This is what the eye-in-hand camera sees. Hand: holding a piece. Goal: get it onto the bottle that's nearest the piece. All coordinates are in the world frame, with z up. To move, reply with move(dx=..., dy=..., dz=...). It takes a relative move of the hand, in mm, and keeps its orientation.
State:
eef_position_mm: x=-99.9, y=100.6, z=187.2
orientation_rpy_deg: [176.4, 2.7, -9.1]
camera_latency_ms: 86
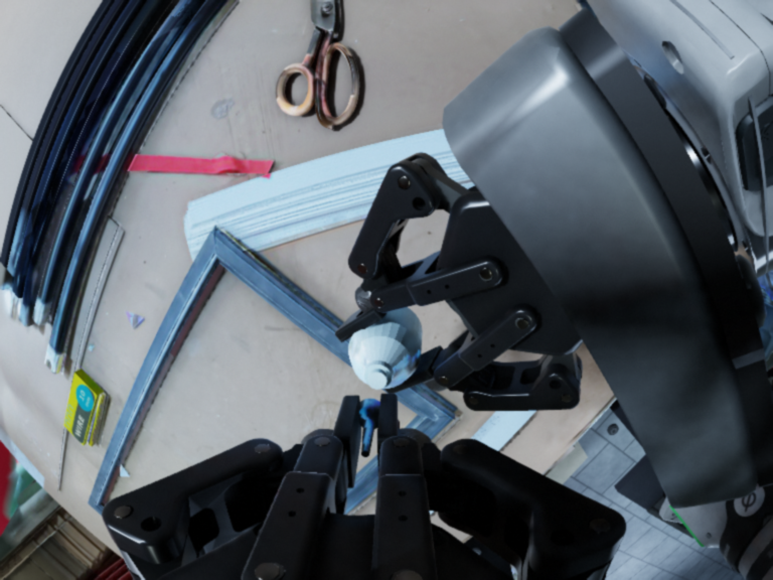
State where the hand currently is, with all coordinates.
x=-99.9, y=100.6, z=187.2
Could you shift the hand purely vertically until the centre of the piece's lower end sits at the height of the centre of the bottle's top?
move(dx=0.0, dy=0.0, dz=-16.5)
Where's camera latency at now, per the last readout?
86 ms
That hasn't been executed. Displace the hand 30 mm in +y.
move(dx=0.0, dy=30.0, dz=0.0)
